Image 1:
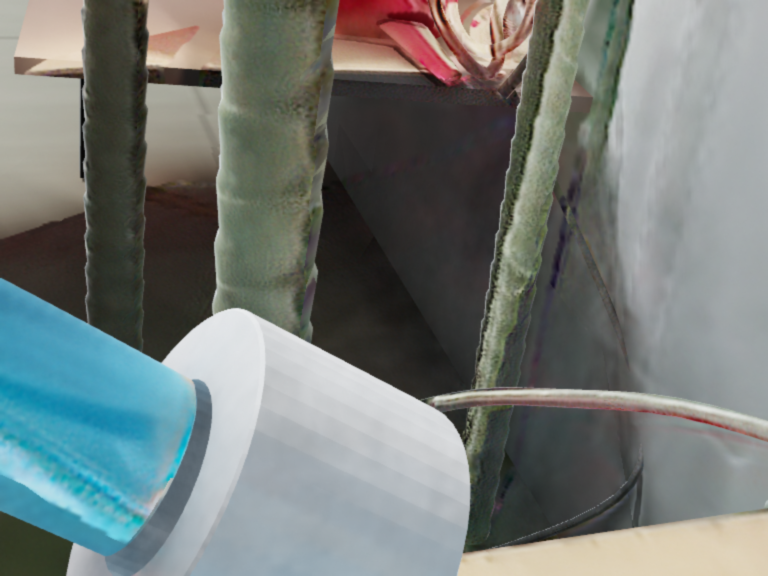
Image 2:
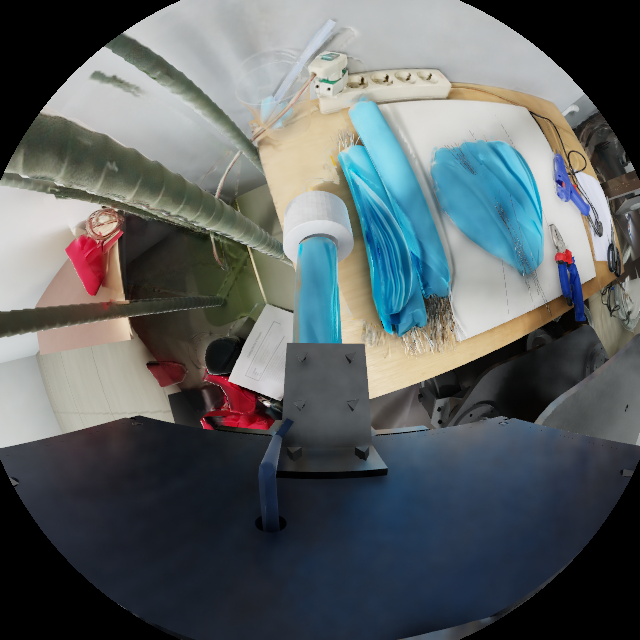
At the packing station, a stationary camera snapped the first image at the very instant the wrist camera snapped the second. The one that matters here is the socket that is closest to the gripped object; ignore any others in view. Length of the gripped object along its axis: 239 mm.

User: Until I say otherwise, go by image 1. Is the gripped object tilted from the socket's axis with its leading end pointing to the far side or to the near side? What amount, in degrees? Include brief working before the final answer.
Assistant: If it were straight, the gripped object would be seen about 71° from end-on
It's seen about 74° from end-on
Its rear end leans 74 - 71 = 3° to the far side, so its leading end points to the near side
Answer: 3 degrees to the near side
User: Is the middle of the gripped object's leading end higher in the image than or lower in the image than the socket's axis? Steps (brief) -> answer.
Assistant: Leading end at (151,466), socket at (156,475)
Gap along the axis ≈ 1.2 mm
Pushed straight in, it lands at (157,468)
Its miss has a component of 6.5 px toward the top of the picture
Scale that way ≈ 5.42 px/mm
Offset = 6.5 / 5.42 = 1.2 mm
Answer: Higher
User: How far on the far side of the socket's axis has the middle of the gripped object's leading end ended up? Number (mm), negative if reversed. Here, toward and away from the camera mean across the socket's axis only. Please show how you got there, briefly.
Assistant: Image 1: leading end at (151,466), socket at (156,475)
Image 2: leading end at (317,247), socket at (318,246)
Let g be the gap along the axis, d the offset away from image 1's camera, and s the offset downward in image 1
s ≈ -1.2 mm
In image 1 it looks 1.5 mm out along the axis: 0.94 g + 0.34 d = 1.5
In image 2 it looks -1.6 mm across the axis (right is positive): -0.73 d + 0.69 s = -1.6
Solving: g = 1.2 mm, d = 1.1 mm
Answer: +1.1
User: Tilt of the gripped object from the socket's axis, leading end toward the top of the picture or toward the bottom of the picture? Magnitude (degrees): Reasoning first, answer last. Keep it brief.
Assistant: Leading end at (151,466)
20 mm back along its center line: (56,421)
If it were straight, that would be at (56,424)
The difference has a component of 2.7 px toward the top of the picture
At about 5.62 px/mm, that's 2.7 / 5.62 = 0.5 mm
Its rear end leans asin(0.5 / 20) = 1° that way, so its leading end points toward the bottom of the picture
Answer: 1 degree down
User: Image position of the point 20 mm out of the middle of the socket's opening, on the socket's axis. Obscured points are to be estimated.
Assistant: (60,433)
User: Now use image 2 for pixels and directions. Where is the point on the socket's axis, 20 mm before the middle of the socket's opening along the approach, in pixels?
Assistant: (320,262)
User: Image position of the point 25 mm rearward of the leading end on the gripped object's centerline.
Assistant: (317,268)
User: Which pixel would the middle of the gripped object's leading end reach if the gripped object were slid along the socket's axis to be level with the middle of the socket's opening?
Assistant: (317,246)
